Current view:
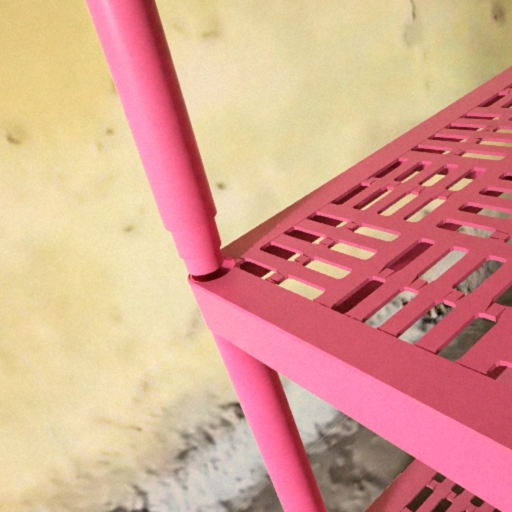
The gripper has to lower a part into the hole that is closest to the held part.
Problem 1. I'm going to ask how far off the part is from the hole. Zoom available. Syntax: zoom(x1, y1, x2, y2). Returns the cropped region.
zoom(100, 160, 280, 340)
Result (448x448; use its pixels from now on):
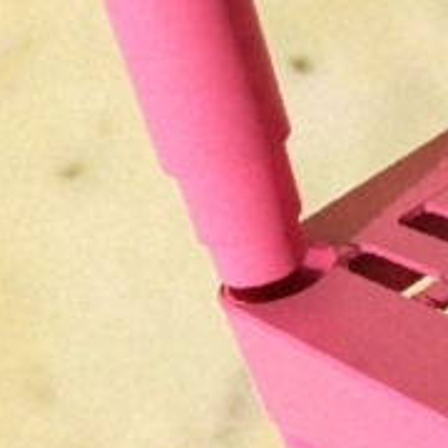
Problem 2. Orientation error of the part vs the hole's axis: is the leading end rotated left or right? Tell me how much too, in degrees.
left, 3°
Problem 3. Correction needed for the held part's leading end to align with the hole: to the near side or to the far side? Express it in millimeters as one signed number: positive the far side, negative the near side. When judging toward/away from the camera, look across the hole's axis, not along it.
0
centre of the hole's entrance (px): [281, 271]
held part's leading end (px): [261, 261]
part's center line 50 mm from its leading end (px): [182, 14]
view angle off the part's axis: 63°
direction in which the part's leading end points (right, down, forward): [0.23, 0.85, 0.47]
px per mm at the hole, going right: 5.3
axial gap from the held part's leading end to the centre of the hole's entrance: 4 mm
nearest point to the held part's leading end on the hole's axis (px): [275, 255]
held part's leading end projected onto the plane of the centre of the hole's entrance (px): [268, 277]
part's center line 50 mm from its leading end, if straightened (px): [167, 19]
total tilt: 3°
